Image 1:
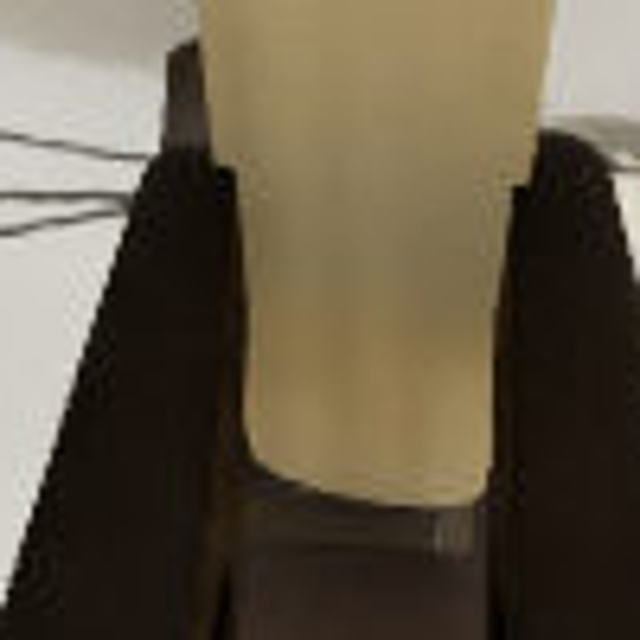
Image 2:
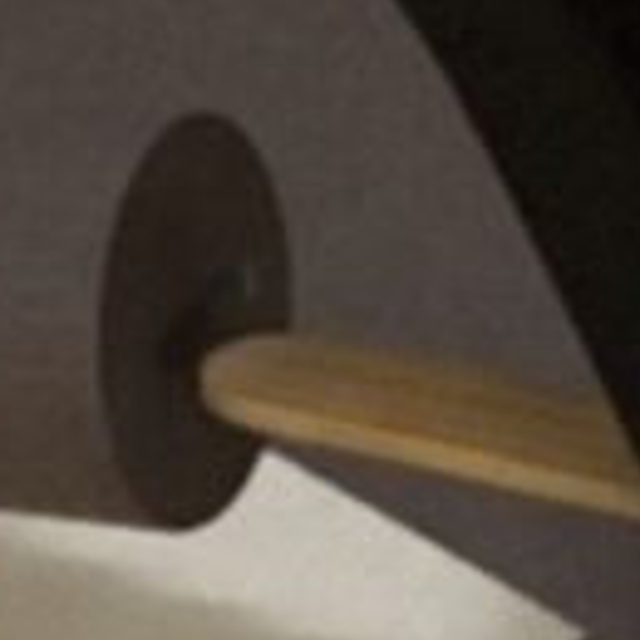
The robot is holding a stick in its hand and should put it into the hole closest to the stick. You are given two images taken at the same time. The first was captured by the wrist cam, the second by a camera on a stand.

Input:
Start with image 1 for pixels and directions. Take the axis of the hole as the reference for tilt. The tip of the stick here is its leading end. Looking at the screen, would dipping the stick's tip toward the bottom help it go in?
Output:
No

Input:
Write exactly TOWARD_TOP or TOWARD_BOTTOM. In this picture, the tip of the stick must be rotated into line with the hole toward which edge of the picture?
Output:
TOWARD_TOP

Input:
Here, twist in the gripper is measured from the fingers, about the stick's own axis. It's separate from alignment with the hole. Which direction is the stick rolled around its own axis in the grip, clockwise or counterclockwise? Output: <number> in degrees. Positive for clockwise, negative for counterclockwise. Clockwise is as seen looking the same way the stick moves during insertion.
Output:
8

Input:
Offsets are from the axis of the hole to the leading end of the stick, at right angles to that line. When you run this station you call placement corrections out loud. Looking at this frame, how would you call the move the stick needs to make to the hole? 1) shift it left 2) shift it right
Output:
1

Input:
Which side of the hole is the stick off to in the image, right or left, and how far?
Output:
Right, 2.5 mm

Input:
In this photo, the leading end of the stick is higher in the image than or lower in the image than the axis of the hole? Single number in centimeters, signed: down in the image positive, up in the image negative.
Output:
-0.16

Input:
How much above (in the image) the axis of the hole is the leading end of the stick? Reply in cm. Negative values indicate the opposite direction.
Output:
0.16

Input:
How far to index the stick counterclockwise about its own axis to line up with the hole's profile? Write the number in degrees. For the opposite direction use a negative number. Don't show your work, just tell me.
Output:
8
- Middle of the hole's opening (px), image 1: (320, 519)
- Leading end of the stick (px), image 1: (369, 485)
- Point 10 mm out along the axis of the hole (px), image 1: (317, 490)
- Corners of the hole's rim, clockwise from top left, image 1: (199, 489), (444, 500), (442, 548), (197, 536)
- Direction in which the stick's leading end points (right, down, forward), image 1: [-0.05, 0.43, 0.90]
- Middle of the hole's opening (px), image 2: (201, 322)
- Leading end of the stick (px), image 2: (211, 365)
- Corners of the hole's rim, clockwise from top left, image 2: (240, 261), (246, 296), (160, 386), (154, 351)
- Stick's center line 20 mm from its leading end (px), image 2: (510, 429)
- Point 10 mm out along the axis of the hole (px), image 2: (344, 335)
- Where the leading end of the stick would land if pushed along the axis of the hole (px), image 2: (189, 363)
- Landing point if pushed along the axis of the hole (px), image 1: (369, 490)

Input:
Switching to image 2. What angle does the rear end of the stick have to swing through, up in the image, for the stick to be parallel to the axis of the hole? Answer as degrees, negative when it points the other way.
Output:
6

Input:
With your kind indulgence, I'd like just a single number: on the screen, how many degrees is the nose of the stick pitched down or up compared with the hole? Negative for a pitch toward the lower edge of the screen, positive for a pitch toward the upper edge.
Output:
+6°

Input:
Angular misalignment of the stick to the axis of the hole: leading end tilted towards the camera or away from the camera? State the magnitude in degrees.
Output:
Towards, 3°
